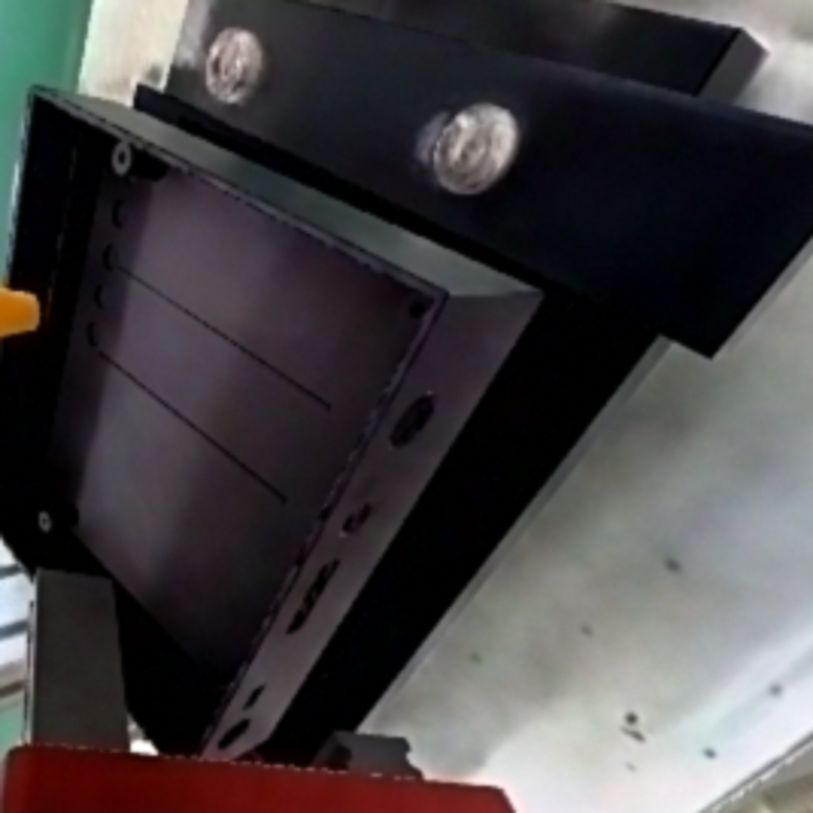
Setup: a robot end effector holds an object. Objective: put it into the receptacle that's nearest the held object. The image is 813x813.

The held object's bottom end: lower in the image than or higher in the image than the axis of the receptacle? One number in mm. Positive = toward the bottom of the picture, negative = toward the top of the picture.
+1.1
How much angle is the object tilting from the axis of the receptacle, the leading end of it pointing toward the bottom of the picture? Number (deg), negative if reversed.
-1
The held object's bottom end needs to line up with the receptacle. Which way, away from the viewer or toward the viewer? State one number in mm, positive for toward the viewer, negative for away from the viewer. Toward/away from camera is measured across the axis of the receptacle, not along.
-6.6
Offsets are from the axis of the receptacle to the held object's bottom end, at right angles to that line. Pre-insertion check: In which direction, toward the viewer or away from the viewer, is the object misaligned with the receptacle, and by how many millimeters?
Toward the viewer, 6.6 mm
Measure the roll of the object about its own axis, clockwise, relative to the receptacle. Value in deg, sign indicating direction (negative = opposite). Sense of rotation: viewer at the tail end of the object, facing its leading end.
0
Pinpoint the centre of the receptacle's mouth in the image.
(246, 419)
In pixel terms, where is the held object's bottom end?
(193, 431)
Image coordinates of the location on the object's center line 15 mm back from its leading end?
(145, 439)
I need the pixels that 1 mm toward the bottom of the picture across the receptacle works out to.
3.9
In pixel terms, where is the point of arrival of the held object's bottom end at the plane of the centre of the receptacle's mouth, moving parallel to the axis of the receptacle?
(266, 420)
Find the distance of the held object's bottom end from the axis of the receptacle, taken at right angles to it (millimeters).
6.7
